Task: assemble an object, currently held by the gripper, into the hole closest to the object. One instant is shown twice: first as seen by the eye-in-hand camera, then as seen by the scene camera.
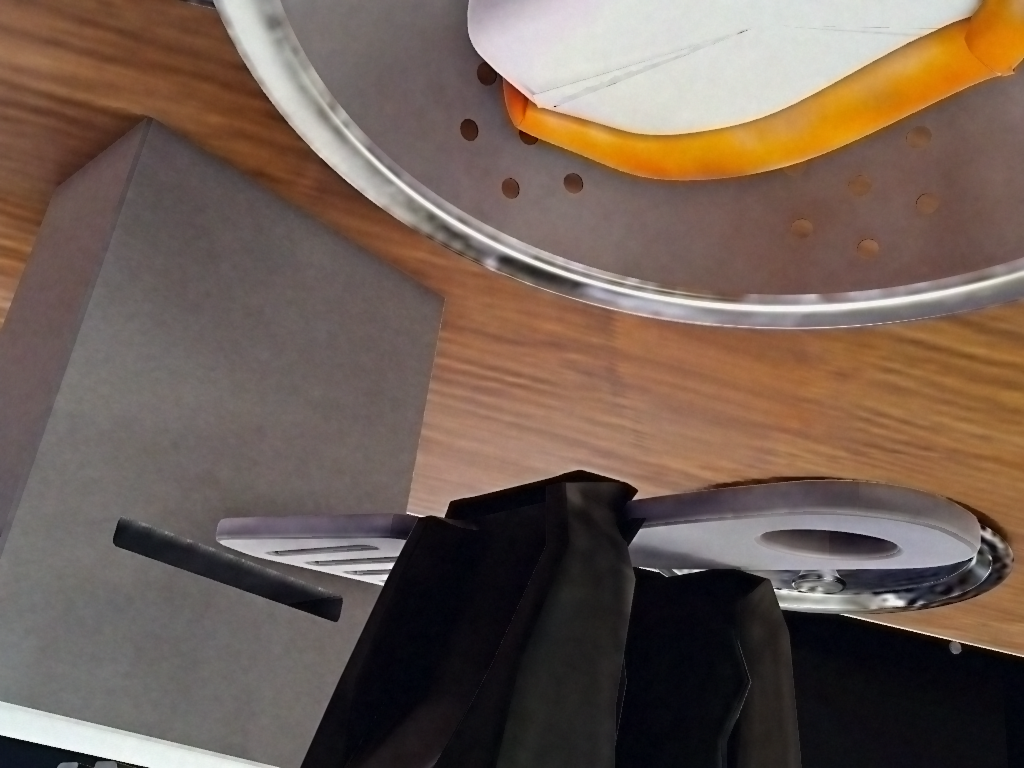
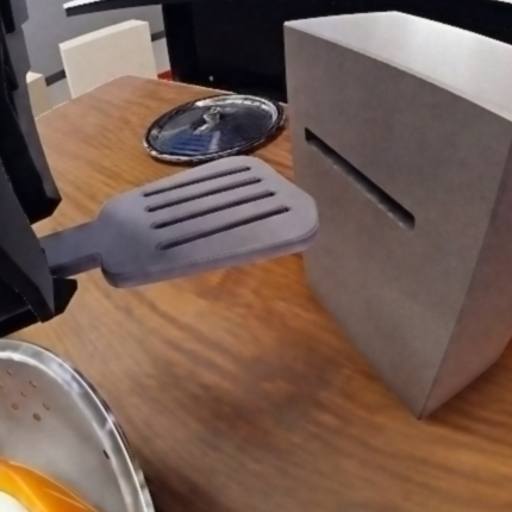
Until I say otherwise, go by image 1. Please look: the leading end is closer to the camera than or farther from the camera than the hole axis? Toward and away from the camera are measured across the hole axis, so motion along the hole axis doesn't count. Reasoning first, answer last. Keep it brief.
Image 1: leading end at (310, 559), hole at (236, 572)
Image 2: leading end at (292, 184), hole at (349, 172)
Let g be the gap along the axis, d the offset away from image 1's camera, and s the offset downward in image 1
s ≈ 0.4 mm
In image 1 it looks 10.8 mm out along the axis: 0.54 g + 0.84 d = 10.8
In image 2 it looks 12.1 mm out along the axis: 0.89 g + 0.45 d - 0.08 s = 12.1
Solving: g = 10.6 mm, d = 6.1 mm
Answer: farther
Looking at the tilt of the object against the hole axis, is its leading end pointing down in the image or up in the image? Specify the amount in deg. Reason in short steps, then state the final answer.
Leading end at (310, 559)
50 mm back along its center line: (547, 545)
If it were straight, that would be at (558, 508)
The difference has a component of 33.8 px down in the image
At about 8.51 px/mm, that's 33.8 / 8.51 = 4.0 mm
Its tail end leans asin(4.0 / 50) = 5° that way, so its leading end points up in the image
Answer: up, 5°
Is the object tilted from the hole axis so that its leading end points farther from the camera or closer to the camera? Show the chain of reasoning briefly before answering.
If it were straight, the object would be seen about 36° from end-on
It's seen about 33° from end-on
Its tail end leans 36 - 33 = 3° closer to the camera, so its leading end points farther from the camera
Answer: farther
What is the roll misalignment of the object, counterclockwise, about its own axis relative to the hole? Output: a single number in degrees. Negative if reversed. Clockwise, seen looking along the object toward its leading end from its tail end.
6
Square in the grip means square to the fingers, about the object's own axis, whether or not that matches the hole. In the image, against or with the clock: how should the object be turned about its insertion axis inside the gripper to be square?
with the clock
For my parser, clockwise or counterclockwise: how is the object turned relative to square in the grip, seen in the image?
counterclockwise
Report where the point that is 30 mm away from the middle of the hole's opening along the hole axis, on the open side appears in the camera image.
(359, 546)
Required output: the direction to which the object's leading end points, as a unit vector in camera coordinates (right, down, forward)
[-0.69, 0.15, 0.71]
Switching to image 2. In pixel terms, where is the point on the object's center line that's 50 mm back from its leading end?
(54, 254)
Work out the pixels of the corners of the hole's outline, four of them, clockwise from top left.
(304, 125), (415, 217), (412, 236), (305, 142)
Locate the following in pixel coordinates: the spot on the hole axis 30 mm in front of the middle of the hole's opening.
(209, 223)
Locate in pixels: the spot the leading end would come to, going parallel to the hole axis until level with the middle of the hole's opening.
(336, 169)
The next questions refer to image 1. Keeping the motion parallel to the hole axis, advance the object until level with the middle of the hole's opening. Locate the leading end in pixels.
(270, 568)
